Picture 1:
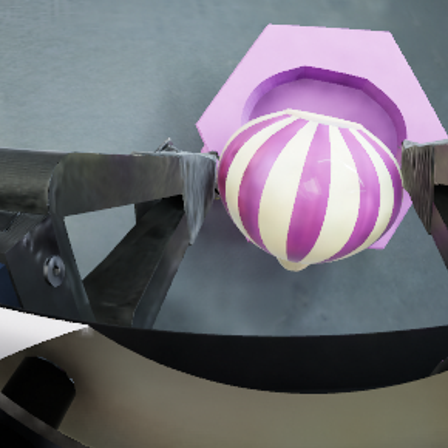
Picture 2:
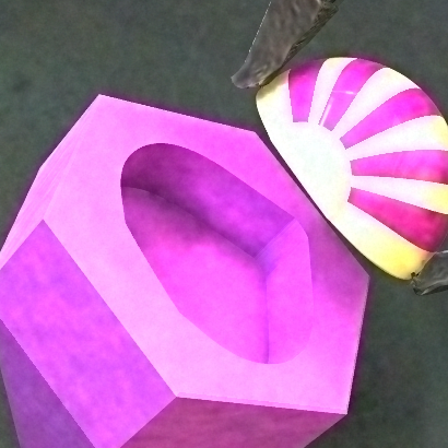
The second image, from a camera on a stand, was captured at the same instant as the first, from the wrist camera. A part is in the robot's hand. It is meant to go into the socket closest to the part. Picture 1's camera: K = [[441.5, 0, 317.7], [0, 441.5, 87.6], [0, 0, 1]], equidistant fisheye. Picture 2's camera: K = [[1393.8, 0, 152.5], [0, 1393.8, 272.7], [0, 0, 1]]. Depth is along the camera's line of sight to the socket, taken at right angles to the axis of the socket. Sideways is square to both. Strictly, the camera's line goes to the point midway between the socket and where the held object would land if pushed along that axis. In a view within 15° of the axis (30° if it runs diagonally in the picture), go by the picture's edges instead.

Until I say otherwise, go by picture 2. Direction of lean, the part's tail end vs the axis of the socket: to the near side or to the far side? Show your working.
If it were straight, the part would be seen about 57° from end-on
It's seen about 74° from end-on
Its tail end leans 74 - 57 = 17° to the far side, so its leading end points to the near side
=> Far side
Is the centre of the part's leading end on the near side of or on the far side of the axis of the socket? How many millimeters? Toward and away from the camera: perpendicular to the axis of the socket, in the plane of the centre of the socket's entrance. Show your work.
Leading end at (333, 186), socket at (221, 248)
Gap along the axis ≈ 22.1 mm
Pushed straight in, it lands at (277, 239)
Its miss has a component of 46.6 px to the far side
Scale that way ≈ 2.53 px/mm
Offset = 46.6 / 2.53 = 18.4 mm
=> Far side, 18.4 mm
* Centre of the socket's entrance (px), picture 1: (323, 133)
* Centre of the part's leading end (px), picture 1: (309, 184)
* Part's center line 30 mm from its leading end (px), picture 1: (309, 215)
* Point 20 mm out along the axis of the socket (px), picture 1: (326, 124)
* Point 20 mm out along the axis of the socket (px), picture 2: (271, 199)
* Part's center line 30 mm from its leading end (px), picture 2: (431, 101)
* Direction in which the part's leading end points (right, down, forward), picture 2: [-0.68, 0.61, 0.41]
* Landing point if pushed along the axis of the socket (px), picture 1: (309, 185)
